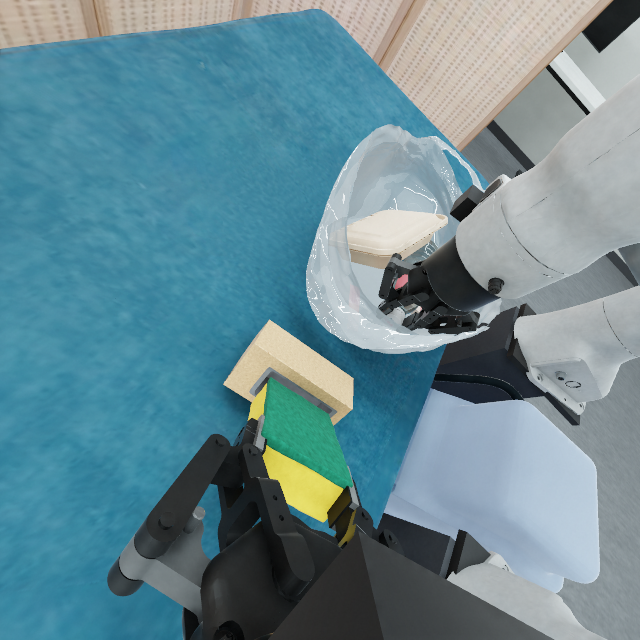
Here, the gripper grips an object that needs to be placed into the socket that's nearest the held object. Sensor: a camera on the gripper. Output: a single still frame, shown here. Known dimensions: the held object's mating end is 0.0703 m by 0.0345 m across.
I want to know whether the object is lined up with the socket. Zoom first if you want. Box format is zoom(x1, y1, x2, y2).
zoom(200, 340, 470, 610)
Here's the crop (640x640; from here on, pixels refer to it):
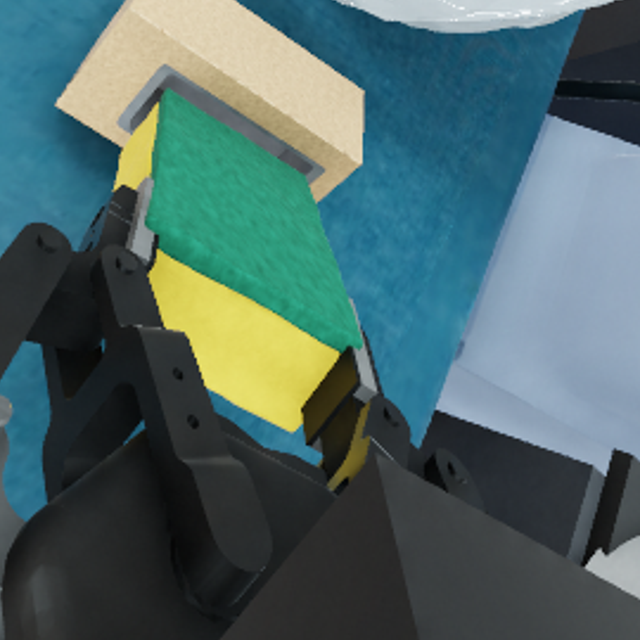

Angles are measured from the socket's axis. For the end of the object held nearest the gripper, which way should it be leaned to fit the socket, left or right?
left

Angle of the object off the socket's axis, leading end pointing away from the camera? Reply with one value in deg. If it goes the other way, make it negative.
21
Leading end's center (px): [214, 163]
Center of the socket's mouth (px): [219, 146]
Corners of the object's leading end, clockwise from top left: [168, 85], [305, 174], [258, 238], [118, 152]
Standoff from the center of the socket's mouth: 8.5 mm
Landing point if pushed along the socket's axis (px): [218, 149]
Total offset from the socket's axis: 1.6 mm
